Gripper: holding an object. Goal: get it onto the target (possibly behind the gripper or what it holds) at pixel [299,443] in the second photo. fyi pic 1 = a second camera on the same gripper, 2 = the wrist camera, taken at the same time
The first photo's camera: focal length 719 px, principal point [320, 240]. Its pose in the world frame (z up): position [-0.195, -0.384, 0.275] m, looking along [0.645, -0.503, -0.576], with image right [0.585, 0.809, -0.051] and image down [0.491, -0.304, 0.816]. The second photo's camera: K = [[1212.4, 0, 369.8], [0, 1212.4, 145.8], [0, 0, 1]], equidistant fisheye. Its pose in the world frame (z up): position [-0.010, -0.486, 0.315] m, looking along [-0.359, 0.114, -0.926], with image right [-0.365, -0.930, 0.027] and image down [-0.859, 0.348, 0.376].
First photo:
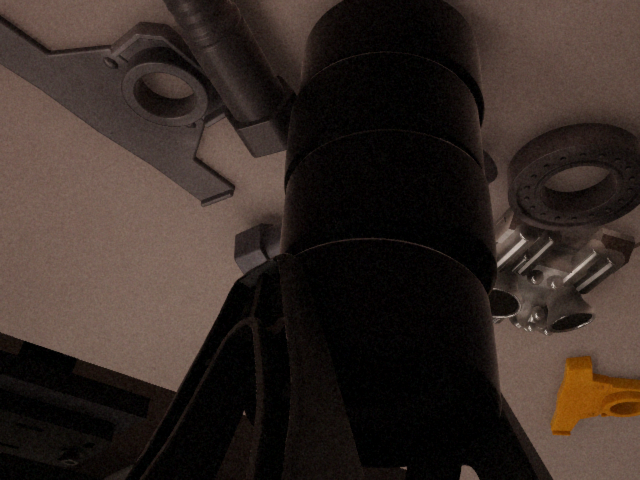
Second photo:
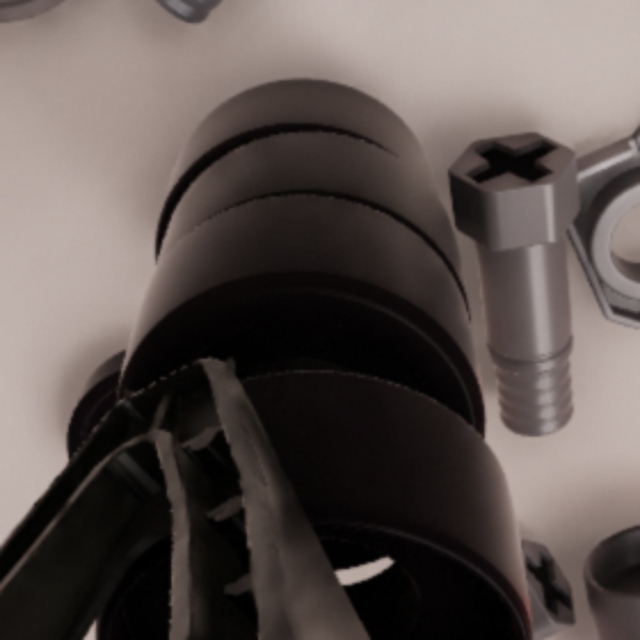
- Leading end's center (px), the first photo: [371, 307]
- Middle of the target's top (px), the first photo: [386, 286]
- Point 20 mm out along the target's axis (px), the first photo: [386, 376]
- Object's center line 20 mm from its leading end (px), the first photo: [370, 400]
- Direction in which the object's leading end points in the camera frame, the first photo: [0.06, -0.76, 0.64]
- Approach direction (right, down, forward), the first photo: [0.05, -0.82, 0.58]
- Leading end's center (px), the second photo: [317, 513]
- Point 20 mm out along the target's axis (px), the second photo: [295, 554]
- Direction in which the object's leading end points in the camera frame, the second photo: [-0.02, -0.45, 0.89]
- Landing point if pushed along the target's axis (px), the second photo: [317, 475]
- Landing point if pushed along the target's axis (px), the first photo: [372, 275]

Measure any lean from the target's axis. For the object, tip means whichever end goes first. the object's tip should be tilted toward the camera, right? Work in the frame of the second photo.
no

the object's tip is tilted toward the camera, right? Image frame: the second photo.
yes

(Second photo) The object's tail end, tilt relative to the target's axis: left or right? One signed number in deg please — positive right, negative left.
-0.5

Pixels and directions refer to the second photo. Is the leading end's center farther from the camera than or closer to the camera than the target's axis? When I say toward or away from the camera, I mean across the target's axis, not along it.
Farther

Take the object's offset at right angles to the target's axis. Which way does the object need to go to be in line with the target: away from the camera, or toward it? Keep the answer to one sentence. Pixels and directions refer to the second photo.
It needs to go toward the camera.

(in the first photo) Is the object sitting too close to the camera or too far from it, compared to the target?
Too close

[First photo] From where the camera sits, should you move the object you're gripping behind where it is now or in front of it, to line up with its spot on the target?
Behind
